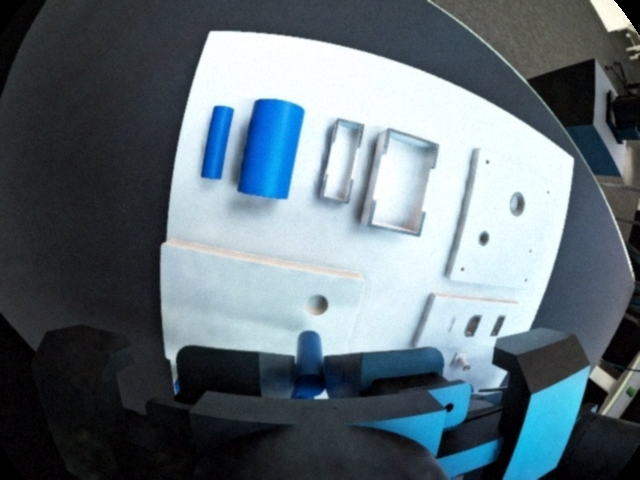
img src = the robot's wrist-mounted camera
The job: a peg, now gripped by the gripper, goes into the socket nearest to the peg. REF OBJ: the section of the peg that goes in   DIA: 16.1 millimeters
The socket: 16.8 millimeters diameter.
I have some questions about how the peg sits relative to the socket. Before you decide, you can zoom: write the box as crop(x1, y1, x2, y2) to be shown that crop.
crop(230, 260, 400, 430)
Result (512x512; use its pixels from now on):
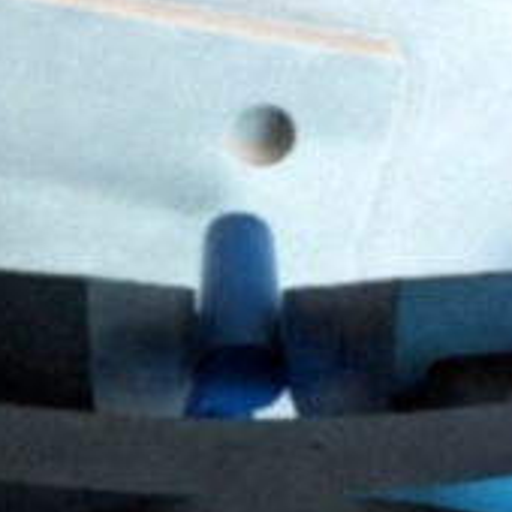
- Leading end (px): (238, 242)
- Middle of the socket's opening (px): (260, 136)
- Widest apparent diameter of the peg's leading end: 72 px
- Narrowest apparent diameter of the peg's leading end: 61 px
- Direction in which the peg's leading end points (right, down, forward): [-0.04, -0.13, 0.99]
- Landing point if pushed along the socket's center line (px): (235, 197)
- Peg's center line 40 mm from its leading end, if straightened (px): (248, 363)
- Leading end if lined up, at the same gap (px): (265, 177)
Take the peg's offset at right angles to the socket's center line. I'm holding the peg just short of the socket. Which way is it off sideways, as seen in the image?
Left.
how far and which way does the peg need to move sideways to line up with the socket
7 mm right
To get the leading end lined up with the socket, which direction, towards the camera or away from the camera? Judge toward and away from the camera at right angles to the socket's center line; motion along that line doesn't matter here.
Towards
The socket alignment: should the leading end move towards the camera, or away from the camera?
Towards
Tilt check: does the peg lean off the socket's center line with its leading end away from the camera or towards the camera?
Away
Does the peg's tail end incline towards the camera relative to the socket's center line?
Yes
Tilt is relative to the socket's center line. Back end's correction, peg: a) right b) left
a
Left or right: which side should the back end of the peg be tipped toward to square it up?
Right
